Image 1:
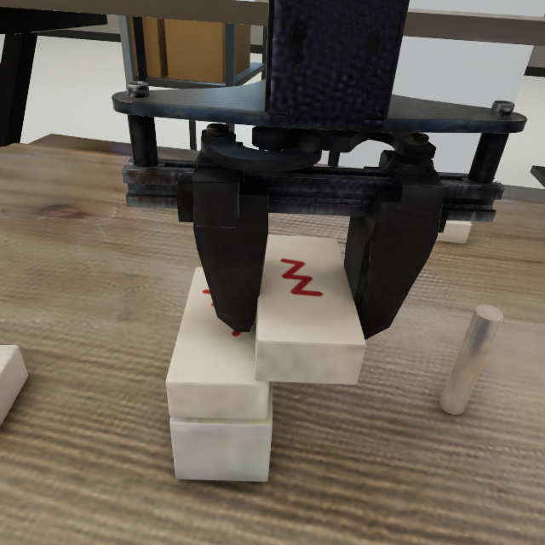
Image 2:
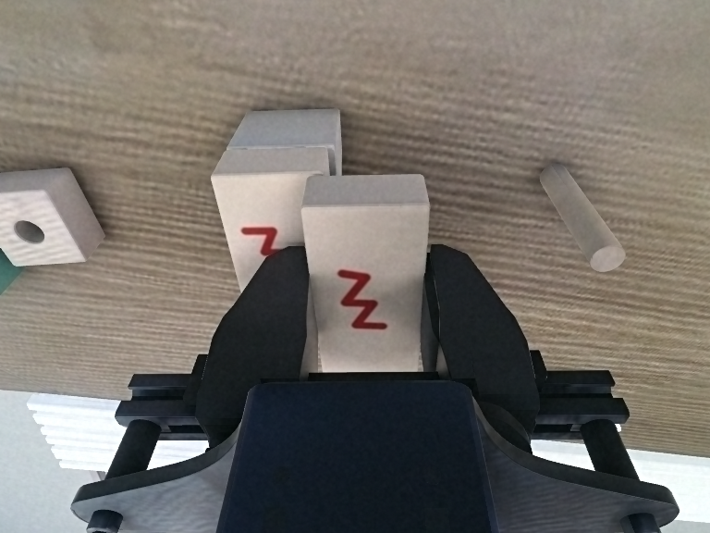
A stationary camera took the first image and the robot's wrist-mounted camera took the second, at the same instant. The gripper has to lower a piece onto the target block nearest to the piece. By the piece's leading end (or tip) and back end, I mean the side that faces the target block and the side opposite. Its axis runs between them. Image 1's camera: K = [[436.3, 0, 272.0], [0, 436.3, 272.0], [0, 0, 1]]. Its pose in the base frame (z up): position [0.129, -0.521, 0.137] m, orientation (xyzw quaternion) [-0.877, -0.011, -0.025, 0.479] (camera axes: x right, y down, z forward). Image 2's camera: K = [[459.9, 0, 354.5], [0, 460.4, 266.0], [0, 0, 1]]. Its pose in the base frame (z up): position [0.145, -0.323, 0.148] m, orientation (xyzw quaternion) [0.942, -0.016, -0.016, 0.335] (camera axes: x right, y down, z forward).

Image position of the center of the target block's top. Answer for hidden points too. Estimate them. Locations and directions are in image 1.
[226, 315]
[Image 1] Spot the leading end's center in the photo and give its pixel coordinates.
[299, 317]
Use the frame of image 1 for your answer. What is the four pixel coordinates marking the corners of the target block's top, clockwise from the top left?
[195, 265], [270, 268], [270, 385], [163, 381]
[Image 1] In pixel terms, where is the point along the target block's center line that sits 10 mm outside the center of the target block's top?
[226, 290]
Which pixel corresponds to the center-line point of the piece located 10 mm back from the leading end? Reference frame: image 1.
[302, 292]
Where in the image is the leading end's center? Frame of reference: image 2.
[367, 268]
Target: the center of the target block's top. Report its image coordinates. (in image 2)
[283, 267]
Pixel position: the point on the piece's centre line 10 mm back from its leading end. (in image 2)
[367, 291]
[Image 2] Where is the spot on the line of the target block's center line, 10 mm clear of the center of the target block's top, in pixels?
[277, 291]
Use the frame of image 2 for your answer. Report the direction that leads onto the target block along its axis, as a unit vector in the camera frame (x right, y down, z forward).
[0.02, -0.63, 0.78]
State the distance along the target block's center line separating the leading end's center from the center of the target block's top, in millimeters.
0.7 mm
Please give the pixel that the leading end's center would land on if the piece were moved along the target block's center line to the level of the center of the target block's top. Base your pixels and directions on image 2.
[367, 266]
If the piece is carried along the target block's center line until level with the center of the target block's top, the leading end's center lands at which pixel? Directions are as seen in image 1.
[299, 318]
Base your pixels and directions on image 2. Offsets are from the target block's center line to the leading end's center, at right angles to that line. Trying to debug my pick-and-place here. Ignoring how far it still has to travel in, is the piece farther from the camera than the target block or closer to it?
Closer
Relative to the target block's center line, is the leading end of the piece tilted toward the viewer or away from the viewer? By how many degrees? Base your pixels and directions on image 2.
Away, 0.5 degrees
